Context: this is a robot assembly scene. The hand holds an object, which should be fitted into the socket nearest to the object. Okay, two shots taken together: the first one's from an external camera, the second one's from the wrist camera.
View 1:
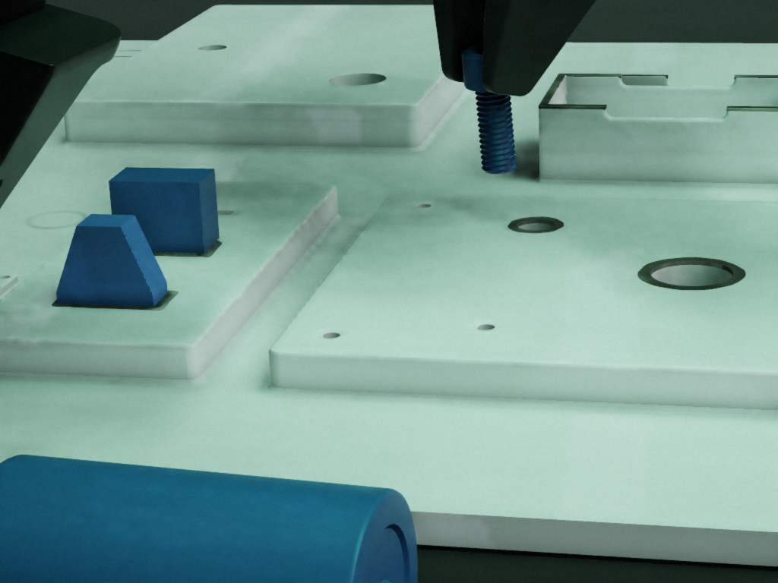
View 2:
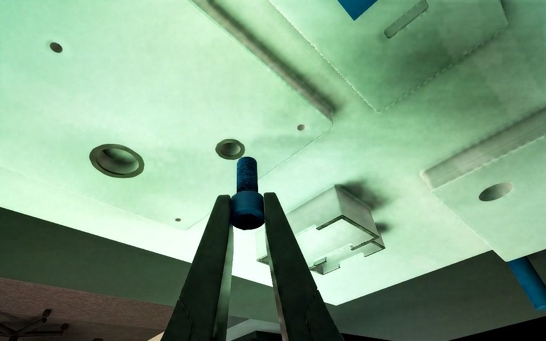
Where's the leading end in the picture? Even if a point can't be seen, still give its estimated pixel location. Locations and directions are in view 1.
(499,168)
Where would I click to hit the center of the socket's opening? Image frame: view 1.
(536,224)
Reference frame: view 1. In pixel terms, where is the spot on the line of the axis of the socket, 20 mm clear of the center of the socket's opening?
(534,139)
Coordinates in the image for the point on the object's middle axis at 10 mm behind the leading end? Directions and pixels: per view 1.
(495,126)
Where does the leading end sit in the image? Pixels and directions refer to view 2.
(246,163)
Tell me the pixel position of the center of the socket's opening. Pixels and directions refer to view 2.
(230,149)
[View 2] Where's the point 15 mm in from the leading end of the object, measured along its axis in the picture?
(247,191)
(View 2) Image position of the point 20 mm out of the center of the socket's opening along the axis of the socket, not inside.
(230,186)
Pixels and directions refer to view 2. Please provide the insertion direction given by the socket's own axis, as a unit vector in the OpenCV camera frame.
[-0.09, -0.76, 0.65]
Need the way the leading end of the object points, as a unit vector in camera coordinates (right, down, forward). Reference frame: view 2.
[-0.07, -0.70, 0.71]
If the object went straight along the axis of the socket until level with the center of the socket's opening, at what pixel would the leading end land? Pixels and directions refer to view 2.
(245,140)
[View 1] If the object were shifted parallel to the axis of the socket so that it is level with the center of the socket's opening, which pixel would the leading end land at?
(500,222)
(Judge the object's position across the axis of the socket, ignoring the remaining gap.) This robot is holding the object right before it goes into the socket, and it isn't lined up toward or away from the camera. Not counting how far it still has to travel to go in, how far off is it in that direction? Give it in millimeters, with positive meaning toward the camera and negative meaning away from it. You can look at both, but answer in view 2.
+5.4 mm
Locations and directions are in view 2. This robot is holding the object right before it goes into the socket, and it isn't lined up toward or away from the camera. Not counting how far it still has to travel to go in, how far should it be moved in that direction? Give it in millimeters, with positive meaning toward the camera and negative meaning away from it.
-5.4 mm
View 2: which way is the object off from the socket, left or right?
right
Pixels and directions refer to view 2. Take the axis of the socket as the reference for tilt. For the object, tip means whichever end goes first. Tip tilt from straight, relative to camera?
5° away from the camera.
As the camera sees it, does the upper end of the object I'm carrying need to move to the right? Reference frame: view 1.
Yes
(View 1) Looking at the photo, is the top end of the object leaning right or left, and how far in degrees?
Left, 3°
